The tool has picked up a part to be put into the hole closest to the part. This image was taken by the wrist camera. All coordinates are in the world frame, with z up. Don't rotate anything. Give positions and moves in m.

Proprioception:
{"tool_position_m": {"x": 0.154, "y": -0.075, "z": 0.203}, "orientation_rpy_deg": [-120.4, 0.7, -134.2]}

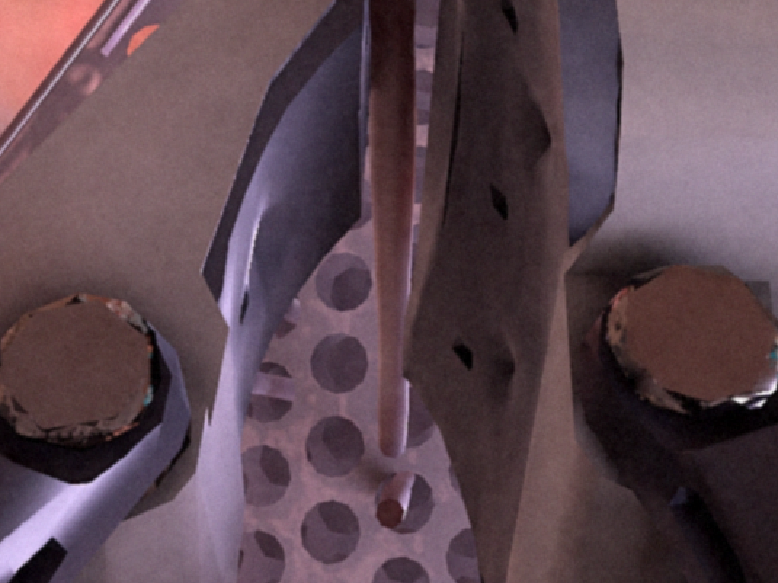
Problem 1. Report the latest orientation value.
[-120.4, 0.7, -134.2]
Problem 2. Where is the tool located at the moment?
{"x": 0.154, "y": -0.075, "z": 0.203}
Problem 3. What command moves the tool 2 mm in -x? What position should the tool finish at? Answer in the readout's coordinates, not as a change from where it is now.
{"x": 0.152, "y": -0.075, "z": 0.203}
